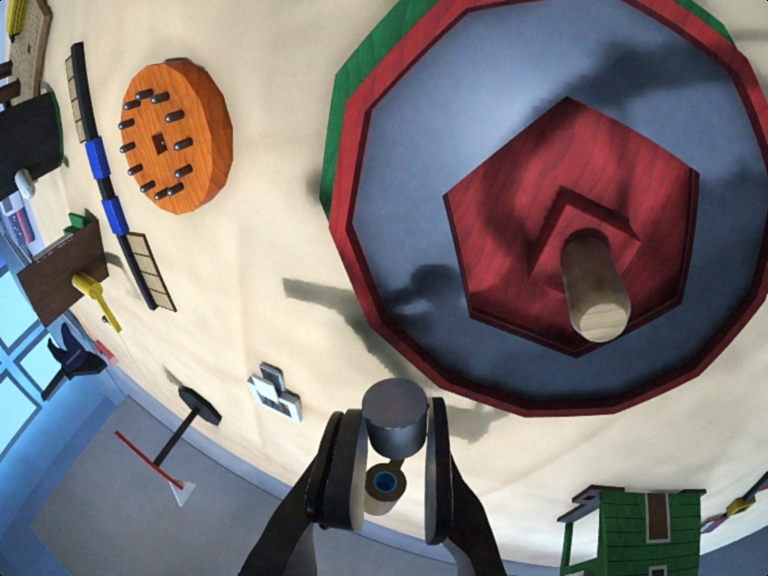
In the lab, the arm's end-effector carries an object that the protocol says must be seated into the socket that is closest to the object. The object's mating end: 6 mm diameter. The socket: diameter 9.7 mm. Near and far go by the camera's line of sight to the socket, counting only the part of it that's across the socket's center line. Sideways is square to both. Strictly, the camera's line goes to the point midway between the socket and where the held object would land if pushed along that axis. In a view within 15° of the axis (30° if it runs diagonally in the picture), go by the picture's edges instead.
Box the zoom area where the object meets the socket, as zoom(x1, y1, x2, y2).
zoom(340, 400, 460, 520)
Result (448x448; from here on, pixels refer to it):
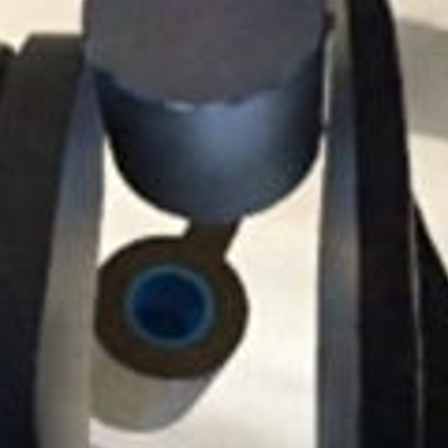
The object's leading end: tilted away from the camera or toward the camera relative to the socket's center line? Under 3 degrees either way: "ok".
ok
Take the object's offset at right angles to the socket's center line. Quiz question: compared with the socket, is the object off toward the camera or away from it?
Toward it
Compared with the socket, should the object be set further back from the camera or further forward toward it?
Further back
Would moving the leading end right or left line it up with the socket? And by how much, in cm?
Left, 0.09 cm
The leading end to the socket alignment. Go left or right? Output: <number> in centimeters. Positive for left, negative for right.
+0.09
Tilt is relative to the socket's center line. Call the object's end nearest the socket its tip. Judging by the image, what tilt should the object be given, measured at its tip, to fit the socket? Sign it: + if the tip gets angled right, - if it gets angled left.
-14°
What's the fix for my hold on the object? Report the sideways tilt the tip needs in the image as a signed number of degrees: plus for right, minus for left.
-14°
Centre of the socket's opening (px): (169, 306)
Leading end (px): (224, 214)
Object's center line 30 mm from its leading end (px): (207, 56)
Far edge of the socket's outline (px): (184, 276)
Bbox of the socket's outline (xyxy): [132, 273, 205, 339]
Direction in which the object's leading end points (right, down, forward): [0.08, 0.83, 0.54]
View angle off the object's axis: 27 degrees
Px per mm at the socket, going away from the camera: 6.9
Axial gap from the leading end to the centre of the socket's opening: 3.94 cm
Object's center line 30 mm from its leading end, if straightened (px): (285, 89)
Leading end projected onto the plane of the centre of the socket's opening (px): (172, 316)
